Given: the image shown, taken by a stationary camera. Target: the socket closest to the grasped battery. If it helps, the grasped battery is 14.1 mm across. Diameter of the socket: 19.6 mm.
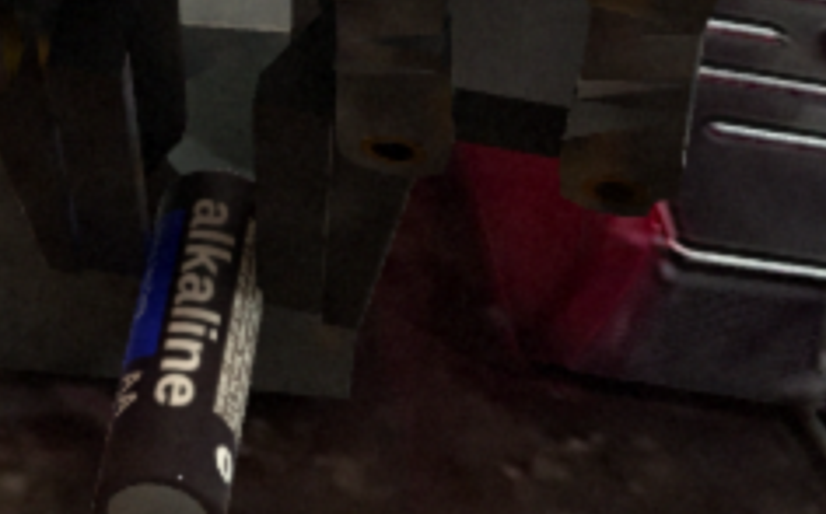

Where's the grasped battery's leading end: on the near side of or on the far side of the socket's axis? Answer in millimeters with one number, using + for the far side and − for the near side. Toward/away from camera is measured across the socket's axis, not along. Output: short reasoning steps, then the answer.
Leading end at (219, 203), socket at (238, 132)
Gap along the axis ≈ 10.2 mm
Pushed straight in, it lands at (225, 153)
Its miss has a component of 22.5 px to the far side
Scale that way ≈ 6.56 px/mm
Offset = 22.5 / 6.56 = 3.4 mm
Answer: +3.4
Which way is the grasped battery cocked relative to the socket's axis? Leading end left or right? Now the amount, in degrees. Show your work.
Leading end at (219, 203)
30 mm back along its center line: (184, 381)
If it were straight, that would be at (200, 368)
The difference has a component of 14.3 px left
At about 9.05 px/mm, that's 14.3 / 9.05 = 1.6 mm
Its tail end leans asin(1.6 / 30) = 3° that way, so its leading end points right
Answer: 3° right
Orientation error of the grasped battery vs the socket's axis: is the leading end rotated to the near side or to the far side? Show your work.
If it were straight, the grasped battery would be seen about 38° from end-on
It's seen about 42° from end-on
Its tail end leans 42 - 38 = 4° to the far side, so its leading end points to the near side
Answer: Near side
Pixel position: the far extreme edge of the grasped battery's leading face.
(215, 244)
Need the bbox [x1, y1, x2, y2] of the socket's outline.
[158, 66, 319, 196]
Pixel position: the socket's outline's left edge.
(158, 124)
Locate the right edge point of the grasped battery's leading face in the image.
(275, 211)
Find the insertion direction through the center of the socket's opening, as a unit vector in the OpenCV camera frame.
[0.13, -0.62, 0.77]
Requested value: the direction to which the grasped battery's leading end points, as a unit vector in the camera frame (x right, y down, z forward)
[0.19, -0.68, 0.71]
